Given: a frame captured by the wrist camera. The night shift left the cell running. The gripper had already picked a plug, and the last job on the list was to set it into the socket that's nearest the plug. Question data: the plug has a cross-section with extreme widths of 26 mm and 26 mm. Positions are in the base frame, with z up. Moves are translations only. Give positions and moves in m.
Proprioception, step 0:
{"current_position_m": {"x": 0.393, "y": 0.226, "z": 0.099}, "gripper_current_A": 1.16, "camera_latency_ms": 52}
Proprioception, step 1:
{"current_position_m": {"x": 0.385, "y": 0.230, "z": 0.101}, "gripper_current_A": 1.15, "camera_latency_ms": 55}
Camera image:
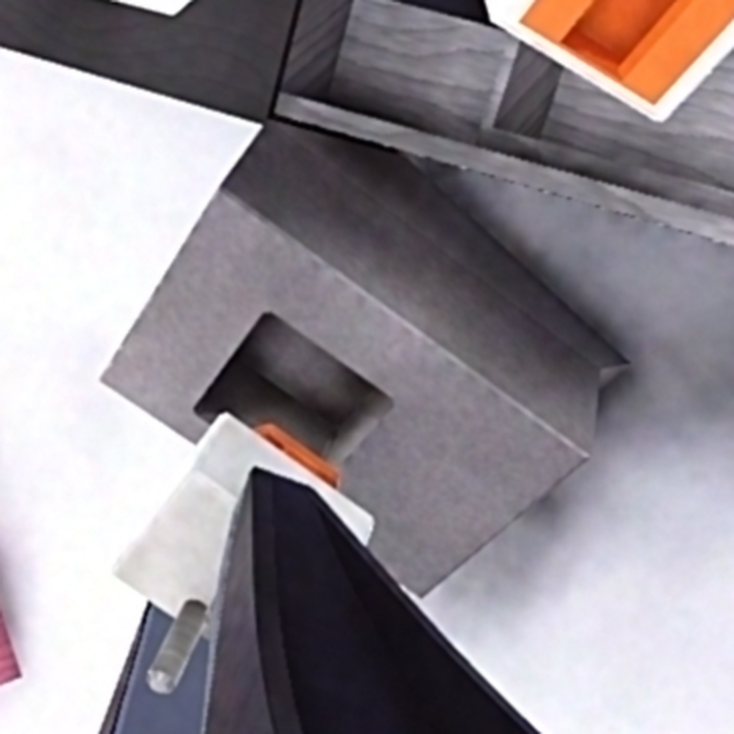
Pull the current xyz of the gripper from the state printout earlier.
{"x": 0.385, "y": 0.230, "z": 0.101}
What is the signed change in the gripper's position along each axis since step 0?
{"x": -0.008, "y": 0.004, "z": 0.002}
